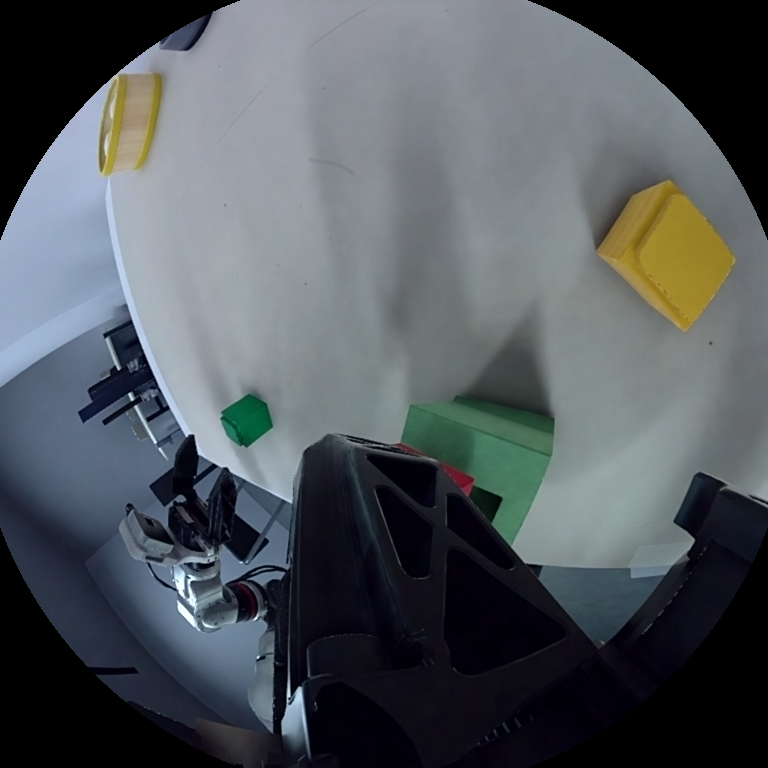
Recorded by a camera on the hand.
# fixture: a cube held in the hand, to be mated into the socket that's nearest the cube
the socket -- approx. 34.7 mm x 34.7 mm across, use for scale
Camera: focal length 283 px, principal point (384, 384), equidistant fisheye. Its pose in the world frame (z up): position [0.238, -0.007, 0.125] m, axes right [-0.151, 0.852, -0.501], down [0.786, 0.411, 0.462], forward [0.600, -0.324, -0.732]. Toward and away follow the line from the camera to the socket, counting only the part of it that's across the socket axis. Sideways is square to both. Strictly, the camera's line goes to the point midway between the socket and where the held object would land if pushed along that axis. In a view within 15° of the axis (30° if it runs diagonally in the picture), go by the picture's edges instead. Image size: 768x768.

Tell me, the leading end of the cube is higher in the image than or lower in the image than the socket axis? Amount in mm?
Higher, 11 mm
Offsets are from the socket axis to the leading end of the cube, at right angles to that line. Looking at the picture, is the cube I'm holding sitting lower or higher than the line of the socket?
higher
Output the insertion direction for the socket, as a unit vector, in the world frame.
[0.43, 0.23, -0.87]
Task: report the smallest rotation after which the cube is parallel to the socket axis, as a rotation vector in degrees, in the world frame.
[-5, 1, -2]
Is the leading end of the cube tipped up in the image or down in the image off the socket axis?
Down
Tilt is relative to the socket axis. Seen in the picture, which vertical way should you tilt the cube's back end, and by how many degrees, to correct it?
Down, 5°
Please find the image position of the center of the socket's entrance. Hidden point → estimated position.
(444, 518)
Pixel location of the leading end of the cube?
(421, 498)
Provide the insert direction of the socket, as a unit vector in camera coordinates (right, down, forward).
[0.57, 0.03, 0.82]
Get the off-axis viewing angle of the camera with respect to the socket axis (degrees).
33°
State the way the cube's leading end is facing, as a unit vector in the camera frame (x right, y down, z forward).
[0.63, 0.07, 0.77]
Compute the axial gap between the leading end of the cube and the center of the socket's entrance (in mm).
7 mm
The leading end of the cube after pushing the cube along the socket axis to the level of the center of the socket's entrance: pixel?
(429, 493)
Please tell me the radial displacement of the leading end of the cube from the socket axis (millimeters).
11 mm
